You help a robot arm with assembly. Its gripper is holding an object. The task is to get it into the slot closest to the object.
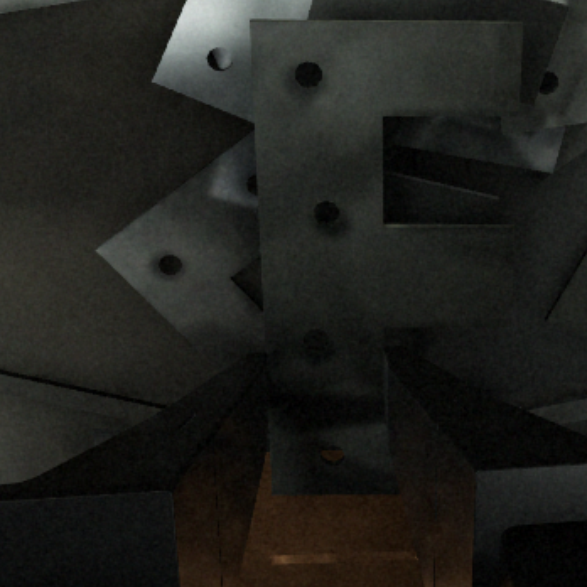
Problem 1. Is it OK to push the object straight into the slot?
No. Twist the object 3° counterclockwise, as seen from its back end. Move the object 5.5 mm closer to the camera. Then slide it straight in.
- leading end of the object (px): (388, 492)
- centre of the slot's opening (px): (389, 555)
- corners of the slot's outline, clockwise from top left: (270, 555), (505, 547), (507, 555), (269, 564)
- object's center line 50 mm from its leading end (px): (387, 280)
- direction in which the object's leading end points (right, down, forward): [-0.01, 0.95, 0.30]
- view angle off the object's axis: 49°
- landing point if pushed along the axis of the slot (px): (387, 535)
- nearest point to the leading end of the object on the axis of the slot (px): (390, 511)
